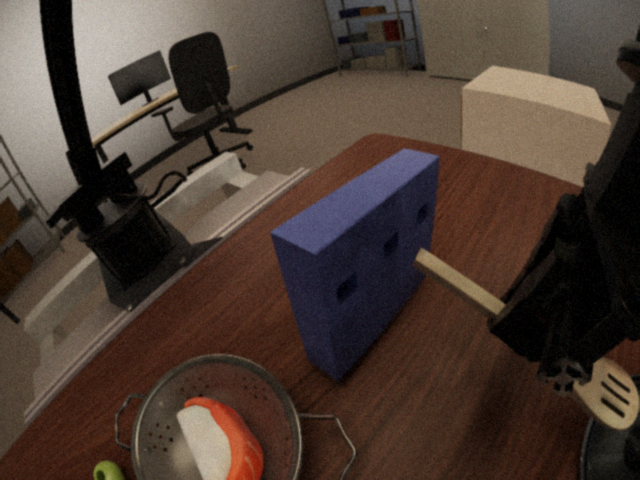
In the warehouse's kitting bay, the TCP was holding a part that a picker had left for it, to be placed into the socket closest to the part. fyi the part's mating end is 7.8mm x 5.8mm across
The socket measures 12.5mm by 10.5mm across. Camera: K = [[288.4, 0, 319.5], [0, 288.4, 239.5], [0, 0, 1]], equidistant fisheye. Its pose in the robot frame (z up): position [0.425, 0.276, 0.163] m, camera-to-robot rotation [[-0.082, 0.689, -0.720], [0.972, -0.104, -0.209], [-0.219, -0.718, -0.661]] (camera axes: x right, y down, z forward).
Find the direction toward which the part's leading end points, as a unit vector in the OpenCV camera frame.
[-0.74, -0.51, 0.44]
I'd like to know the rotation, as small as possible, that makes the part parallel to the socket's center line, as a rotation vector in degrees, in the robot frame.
[11, -8, 2]
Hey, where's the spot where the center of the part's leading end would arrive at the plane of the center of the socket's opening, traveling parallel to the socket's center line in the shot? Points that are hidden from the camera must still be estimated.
(391, 245)
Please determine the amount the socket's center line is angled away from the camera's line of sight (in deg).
67°
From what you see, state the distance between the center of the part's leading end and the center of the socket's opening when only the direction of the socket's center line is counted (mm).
12.8 mm
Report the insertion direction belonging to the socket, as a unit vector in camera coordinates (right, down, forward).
[-0.73, -0.33, 0.60]
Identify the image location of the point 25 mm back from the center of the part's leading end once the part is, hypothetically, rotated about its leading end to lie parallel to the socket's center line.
(467, 277)
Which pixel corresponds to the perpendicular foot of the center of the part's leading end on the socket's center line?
(415, 255)
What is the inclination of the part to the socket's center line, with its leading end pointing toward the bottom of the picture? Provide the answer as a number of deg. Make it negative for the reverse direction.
-10
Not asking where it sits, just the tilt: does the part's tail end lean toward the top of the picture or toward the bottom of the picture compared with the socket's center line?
down
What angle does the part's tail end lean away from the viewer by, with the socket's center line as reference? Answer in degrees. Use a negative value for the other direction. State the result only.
+9
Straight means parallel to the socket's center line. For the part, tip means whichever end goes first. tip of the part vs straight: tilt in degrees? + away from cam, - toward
-9°
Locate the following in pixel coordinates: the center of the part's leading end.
(415, 255)
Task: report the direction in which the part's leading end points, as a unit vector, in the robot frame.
[-0.61, -0.76, 0.23]
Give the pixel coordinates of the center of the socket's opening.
(391, 245)
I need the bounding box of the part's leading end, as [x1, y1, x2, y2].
[410, 246, 421, 264]
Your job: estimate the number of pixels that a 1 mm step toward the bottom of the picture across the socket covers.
2.2
